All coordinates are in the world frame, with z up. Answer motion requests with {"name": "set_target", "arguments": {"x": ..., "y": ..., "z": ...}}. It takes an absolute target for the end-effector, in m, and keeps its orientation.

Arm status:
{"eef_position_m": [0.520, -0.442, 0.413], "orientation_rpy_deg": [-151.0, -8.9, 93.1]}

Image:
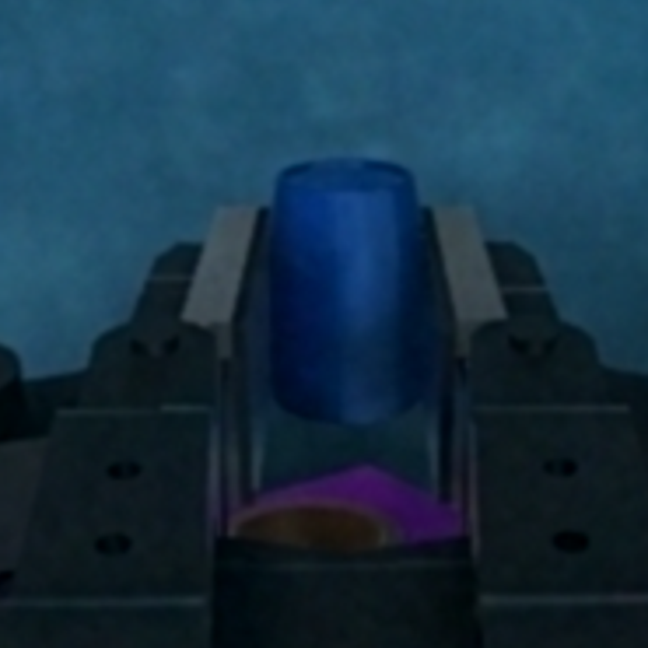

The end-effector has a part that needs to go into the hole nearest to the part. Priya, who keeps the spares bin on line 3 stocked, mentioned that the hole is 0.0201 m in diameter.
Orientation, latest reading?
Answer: [-151.0, -8.9, 93.1]

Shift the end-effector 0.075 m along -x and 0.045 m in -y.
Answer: {"name": "set_target", "arguments": {"x": 0.445, "y": -0.487, "z": 0.413}}
